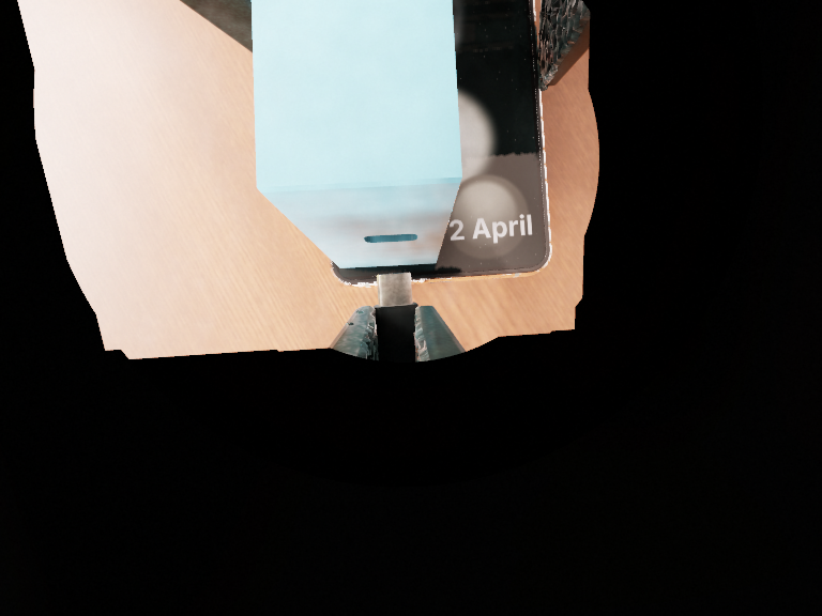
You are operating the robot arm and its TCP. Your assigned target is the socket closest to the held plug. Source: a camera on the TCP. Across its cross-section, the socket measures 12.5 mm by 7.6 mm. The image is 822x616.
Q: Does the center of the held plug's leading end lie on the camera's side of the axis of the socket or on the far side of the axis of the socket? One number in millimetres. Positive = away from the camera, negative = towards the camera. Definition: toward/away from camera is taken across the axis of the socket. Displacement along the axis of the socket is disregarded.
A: 2

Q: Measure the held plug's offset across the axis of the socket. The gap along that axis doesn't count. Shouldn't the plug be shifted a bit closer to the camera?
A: Yes

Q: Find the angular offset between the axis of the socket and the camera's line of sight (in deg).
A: 78°

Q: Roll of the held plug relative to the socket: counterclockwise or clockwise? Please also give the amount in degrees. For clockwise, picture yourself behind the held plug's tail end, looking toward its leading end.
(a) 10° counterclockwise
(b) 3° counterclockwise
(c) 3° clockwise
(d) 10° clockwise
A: d

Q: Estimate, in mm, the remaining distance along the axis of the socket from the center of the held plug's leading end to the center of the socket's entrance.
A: 8 mm

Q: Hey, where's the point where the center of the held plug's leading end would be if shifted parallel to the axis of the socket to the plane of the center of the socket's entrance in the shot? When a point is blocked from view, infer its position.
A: (392, 240)

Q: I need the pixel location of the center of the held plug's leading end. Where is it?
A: (393, 273)

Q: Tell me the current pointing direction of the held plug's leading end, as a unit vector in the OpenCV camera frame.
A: [-0.06, -0.99, -0.15]

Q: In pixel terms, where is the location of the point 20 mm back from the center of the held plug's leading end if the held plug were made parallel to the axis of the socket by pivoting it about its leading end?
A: (397, 357)

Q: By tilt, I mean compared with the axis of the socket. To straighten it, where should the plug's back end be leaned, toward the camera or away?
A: It should be leaned toward the camera.

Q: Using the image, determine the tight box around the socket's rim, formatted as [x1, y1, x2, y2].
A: [363, 234, 417, 242]

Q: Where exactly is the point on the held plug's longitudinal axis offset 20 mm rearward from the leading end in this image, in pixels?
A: (399, 355)

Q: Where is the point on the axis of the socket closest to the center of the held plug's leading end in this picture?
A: (392, 272)

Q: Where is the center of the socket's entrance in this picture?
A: (390, 238)

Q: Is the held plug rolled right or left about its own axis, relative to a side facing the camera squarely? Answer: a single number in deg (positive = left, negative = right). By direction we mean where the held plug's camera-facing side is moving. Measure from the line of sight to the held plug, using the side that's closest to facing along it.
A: -8
